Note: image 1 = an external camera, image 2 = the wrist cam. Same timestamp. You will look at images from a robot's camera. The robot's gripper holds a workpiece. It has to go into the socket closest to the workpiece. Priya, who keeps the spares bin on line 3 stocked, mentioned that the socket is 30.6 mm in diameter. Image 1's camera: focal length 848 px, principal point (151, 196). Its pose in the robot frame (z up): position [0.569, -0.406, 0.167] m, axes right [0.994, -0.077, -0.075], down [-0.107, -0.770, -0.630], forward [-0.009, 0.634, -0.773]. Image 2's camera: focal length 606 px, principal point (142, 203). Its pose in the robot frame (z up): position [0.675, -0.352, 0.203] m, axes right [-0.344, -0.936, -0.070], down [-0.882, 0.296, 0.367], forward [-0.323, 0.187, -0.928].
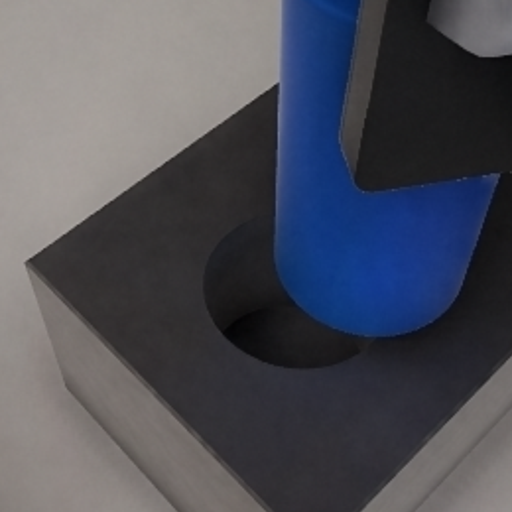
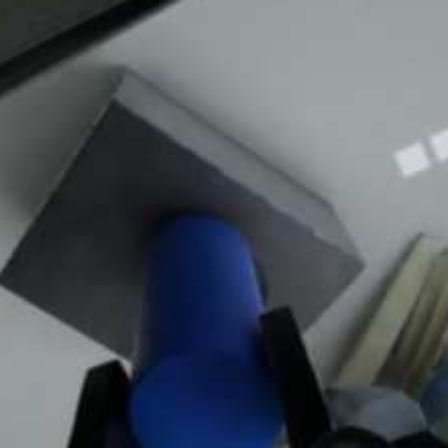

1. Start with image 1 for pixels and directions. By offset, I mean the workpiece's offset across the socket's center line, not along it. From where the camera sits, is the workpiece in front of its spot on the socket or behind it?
behind

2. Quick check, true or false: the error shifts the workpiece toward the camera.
False

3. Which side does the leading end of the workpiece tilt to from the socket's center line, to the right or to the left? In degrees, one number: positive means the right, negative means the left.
1

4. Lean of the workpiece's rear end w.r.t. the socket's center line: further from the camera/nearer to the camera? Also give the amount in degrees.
0 degrees

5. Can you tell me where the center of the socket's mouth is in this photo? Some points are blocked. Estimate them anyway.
(296, 285)

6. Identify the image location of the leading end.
(367, 256)

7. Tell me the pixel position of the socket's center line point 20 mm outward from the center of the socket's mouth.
(303, 209)

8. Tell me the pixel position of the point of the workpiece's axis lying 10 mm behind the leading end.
(373, 219)

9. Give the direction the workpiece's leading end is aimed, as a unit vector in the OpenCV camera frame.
[0.10, 0.63, 0.77]

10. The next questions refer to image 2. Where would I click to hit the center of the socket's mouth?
(215, 291)

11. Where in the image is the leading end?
(197, 264)

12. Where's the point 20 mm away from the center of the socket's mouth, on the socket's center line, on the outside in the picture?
(218, 329)

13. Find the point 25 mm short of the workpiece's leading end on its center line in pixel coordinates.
(199, 314)

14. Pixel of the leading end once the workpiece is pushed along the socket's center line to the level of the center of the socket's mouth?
(197, 258)

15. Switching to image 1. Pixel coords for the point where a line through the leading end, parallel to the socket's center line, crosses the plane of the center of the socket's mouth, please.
(364, 269)

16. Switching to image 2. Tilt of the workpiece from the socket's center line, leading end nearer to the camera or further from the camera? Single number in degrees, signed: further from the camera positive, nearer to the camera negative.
-1

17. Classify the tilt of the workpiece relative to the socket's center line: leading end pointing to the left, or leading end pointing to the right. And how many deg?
0 degrees
